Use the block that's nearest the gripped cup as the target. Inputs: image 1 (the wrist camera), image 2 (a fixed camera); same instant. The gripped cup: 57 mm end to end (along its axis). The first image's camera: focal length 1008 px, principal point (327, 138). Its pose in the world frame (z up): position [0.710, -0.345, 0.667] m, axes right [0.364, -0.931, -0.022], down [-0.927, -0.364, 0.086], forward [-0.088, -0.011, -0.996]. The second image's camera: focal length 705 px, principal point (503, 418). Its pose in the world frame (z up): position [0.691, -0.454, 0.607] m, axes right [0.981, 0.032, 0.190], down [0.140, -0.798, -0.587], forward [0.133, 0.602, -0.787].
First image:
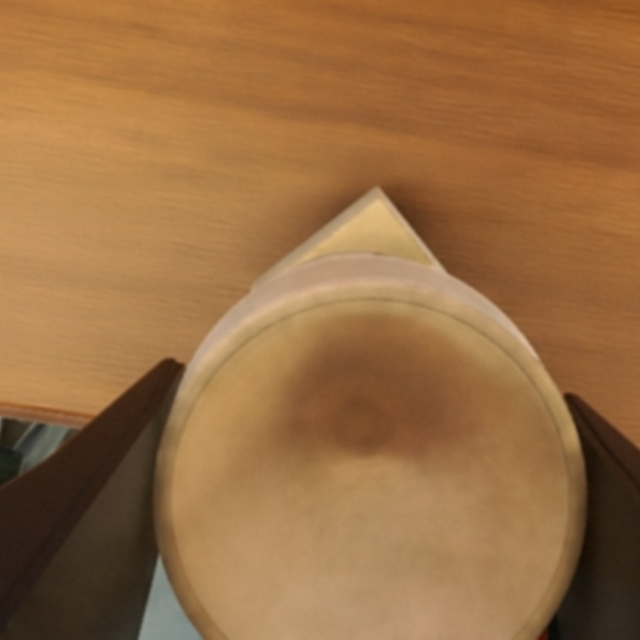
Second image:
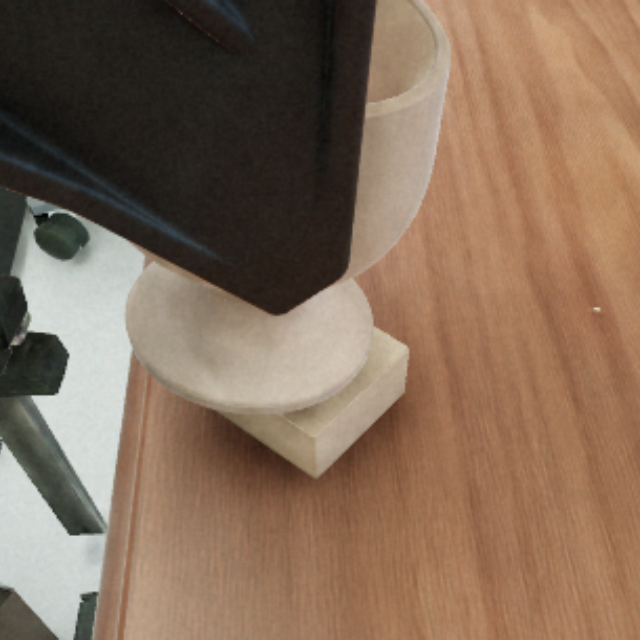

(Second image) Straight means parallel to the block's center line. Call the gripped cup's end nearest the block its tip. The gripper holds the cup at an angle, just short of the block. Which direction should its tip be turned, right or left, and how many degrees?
Right, 5 degrees

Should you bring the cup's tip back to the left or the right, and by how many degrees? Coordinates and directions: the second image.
The right, 5°

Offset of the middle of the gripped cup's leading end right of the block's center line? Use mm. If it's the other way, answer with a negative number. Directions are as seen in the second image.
-8.5

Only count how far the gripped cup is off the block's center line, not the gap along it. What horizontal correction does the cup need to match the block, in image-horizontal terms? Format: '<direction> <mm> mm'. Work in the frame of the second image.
right 8.5 mm
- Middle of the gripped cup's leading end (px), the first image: (356, 376)
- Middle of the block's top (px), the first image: (364, 315)
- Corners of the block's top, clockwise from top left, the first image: (242, 302), (379, 195), (486, 329), (348, 433)
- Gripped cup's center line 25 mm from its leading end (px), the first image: (360, 419)
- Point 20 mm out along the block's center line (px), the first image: (366, 350)
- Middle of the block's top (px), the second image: (305, 350)
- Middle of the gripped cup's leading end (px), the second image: (255, 326)
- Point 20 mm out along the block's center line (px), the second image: (302, 273)
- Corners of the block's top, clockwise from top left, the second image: (189, 354), (298, 276), (412, 347), (314, 438)
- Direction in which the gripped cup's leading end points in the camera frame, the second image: [-0.28, 0.58, 0.76]
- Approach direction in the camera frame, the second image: [-0.19, 0.59, 0.79]
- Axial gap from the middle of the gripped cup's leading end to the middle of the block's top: 6.7 mm
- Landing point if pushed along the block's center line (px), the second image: (259, 350)
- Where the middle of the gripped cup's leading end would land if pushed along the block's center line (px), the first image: (355, 364)

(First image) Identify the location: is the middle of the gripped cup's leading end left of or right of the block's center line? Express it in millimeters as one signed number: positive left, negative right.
1.7

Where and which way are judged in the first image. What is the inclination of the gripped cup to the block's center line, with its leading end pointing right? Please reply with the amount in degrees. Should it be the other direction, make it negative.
-1
